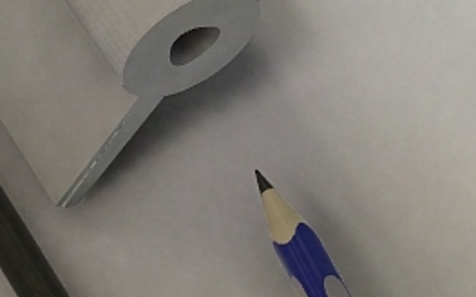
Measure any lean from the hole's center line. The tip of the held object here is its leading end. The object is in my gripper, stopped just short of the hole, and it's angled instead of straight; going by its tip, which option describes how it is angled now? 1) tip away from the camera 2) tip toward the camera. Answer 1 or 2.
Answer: 1
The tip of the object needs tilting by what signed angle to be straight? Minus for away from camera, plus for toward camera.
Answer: +5°
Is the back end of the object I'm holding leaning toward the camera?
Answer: Yes.
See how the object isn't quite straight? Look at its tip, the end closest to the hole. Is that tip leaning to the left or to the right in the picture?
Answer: Right
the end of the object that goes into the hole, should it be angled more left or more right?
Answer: left
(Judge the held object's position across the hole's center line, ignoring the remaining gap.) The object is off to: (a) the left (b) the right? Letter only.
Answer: a
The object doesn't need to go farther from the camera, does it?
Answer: No, it doesn't.
